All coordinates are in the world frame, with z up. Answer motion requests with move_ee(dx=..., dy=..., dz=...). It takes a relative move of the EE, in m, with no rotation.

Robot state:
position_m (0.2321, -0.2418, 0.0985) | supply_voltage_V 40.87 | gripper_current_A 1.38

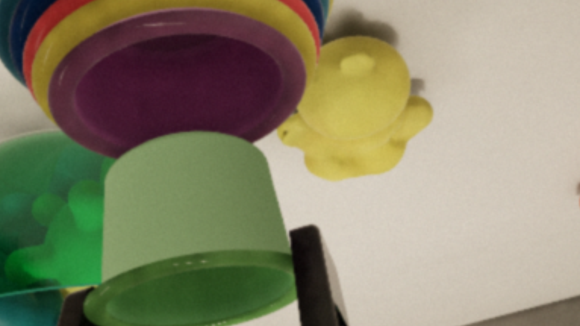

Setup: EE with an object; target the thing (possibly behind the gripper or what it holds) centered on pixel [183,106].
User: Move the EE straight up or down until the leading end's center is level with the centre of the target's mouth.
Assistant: move_ee(dx=0.0000, dy=0.0000, dz=-0.0016)
